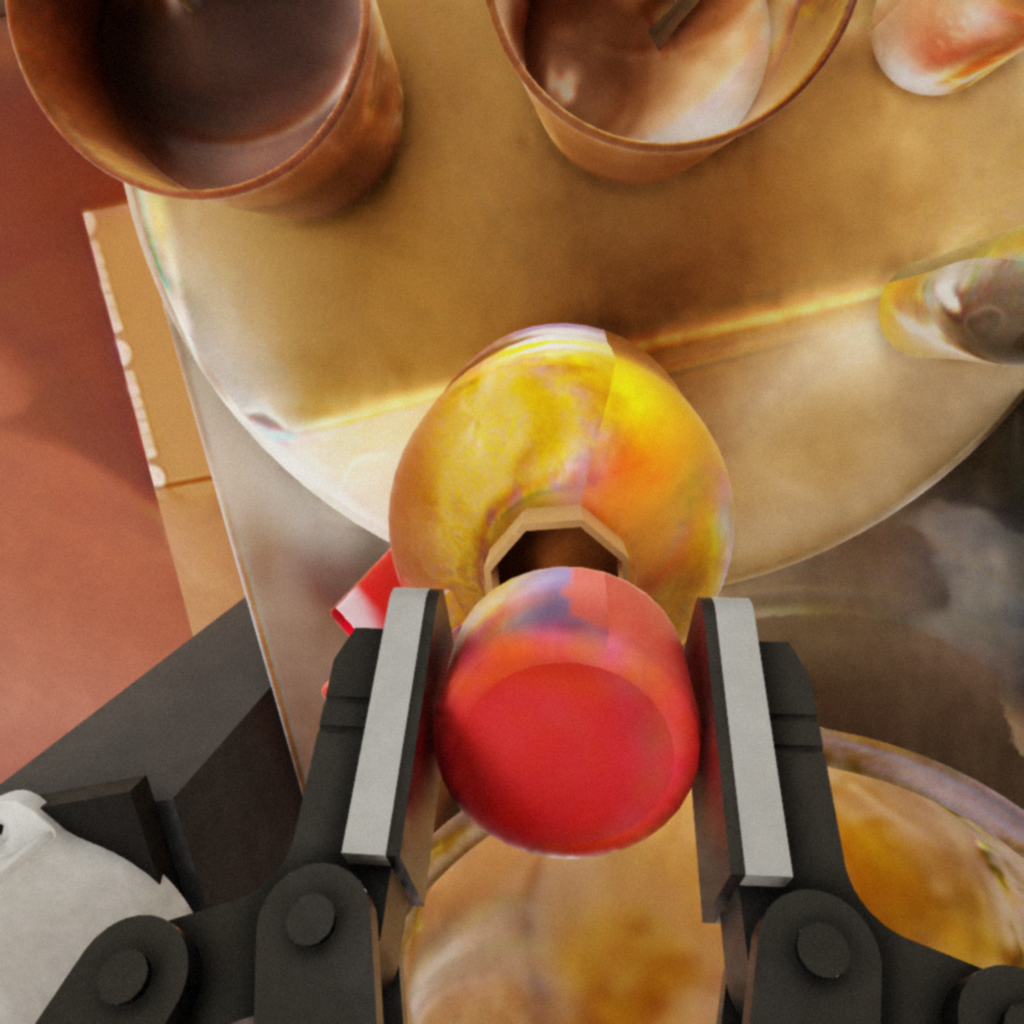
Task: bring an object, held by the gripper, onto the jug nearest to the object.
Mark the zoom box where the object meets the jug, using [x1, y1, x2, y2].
[330, 390, 790, 850]
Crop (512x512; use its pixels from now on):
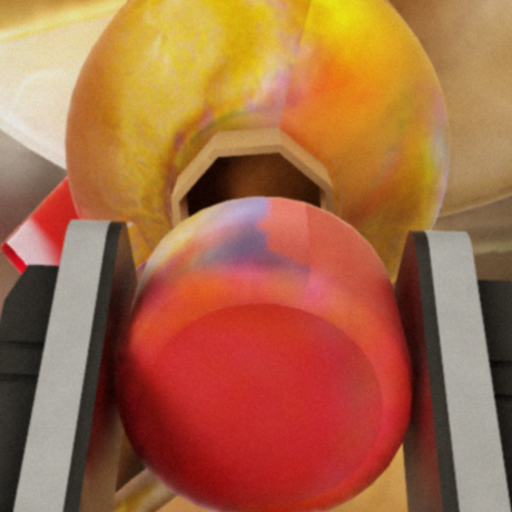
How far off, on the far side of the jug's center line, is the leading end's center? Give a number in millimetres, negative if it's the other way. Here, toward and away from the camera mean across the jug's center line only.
+2
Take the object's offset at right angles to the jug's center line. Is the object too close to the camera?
No.
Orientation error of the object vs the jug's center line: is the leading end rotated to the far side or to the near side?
Near side
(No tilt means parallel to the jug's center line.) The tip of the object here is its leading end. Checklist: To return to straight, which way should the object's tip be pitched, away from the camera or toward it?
The tip should be pitched 9° away from the camera.
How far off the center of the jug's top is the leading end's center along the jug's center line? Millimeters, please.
34 mm
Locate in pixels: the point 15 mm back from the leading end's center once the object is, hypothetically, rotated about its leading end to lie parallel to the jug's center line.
(265, 357)
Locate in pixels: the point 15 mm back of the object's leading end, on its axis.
(263, 374)
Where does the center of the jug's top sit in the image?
(254, 226)
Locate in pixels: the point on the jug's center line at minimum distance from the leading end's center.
(253, 295)
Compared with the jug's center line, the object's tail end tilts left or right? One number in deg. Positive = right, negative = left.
-1
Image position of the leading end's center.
(264, 312)
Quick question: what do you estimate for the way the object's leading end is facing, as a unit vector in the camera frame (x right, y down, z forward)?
[0.07, -0.33, 0.94]
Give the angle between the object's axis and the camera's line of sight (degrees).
30°
